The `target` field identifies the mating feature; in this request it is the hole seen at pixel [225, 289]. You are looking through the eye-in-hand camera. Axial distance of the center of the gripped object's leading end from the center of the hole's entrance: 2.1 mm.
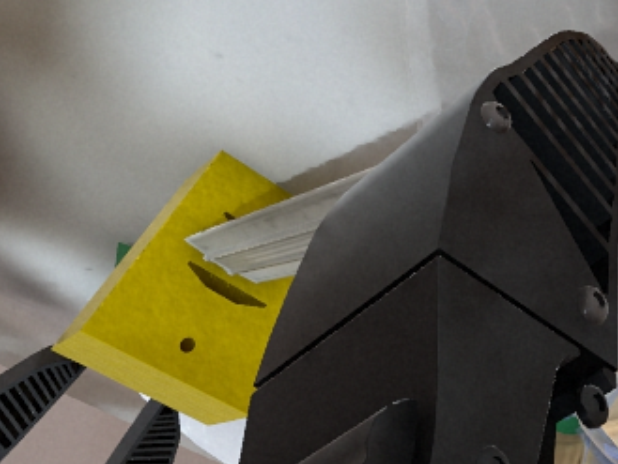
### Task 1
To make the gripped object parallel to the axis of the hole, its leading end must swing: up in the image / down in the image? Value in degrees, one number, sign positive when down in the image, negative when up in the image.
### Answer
5
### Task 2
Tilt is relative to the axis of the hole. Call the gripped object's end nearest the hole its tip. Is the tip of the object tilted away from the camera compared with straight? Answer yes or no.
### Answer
yes
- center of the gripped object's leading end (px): (219, 263)
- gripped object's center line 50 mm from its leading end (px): (266, 251)
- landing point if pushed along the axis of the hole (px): (217, 264)
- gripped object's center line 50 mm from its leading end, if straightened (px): (270, 233)
